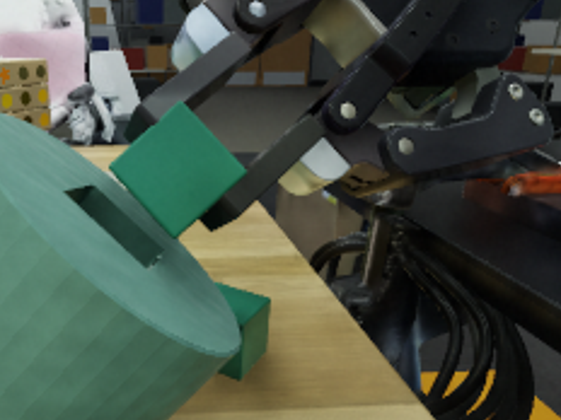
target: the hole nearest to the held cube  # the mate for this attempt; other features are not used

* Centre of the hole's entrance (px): [118, 223]
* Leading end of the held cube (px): [142, 206]
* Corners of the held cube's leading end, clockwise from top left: [106, 166], [174, 240], [172, 239], [115, 176]
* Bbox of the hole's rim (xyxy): [62, 184, 164, 271]
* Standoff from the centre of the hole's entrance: 7.4 mm
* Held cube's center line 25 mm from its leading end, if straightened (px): [204, 137]
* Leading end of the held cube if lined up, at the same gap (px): [136, 203]
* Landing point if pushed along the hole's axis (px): [124, 225]
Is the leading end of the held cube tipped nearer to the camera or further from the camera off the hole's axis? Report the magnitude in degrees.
Nearer, 11°
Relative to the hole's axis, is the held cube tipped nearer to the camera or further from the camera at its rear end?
Further
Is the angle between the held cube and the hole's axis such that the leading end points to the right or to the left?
Left
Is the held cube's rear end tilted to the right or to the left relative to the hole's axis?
Right
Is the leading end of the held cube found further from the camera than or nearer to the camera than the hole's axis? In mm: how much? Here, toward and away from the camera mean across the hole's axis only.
Can't tell exactly from this view: somewhere between 1.0 mm further and 13.0 mm further. I'd look again from closer, or from another side.
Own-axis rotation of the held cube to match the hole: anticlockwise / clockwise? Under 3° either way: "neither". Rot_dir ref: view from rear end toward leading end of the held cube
neither
